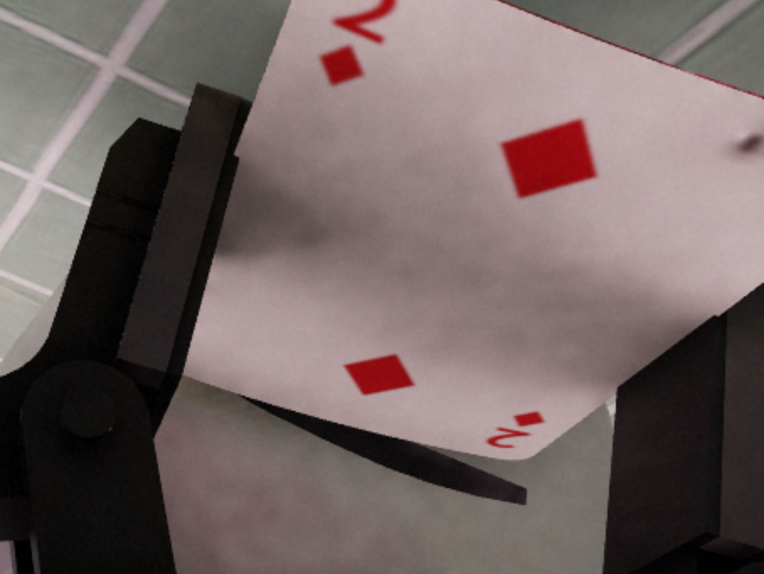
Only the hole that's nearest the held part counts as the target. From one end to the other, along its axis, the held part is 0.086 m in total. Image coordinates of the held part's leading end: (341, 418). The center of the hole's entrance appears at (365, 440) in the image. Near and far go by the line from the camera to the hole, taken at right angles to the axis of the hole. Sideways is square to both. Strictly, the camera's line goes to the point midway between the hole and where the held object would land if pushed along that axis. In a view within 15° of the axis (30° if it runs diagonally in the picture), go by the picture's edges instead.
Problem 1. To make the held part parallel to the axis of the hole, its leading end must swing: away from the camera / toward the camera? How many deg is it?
Toward, 10°

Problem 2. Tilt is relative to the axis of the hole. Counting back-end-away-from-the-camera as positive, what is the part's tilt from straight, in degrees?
-10 degrees

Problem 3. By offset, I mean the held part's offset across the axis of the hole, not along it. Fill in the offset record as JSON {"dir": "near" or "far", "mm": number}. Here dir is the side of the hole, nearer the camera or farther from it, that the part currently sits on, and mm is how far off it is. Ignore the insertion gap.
{"dir": "near", "mm": 8}

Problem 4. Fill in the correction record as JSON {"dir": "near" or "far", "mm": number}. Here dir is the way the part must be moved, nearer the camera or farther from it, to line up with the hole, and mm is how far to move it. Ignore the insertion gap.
{"dir": "far", "mm": 8}

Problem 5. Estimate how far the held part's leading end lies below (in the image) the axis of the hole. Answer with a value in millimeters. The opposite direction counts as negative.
-5

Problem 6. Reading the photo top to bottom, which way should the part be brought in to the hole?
Toward the bottom
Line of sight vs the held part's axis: 28°
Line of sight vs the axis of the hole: 36°
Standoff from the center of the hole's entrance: 9 mm
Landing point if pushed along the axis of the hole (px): (312, 436)
